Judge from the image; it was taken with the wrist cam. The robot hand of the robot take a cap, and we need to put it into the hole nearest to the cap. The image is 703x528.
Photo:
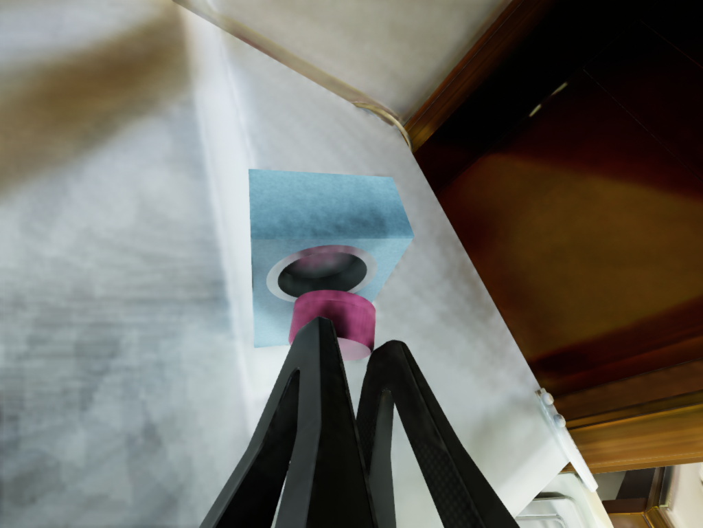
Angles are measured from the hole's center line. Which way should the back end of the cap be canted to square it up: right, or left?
It should be canted right.
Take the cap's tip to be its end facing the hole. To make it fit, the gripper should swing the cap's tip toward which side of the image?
Left
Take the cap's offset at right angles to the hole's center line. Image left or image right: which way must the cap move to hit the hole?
Image left
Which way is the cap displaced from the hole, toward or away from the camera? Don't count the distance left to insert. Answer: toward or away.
away
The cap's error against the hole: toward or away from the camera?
Away
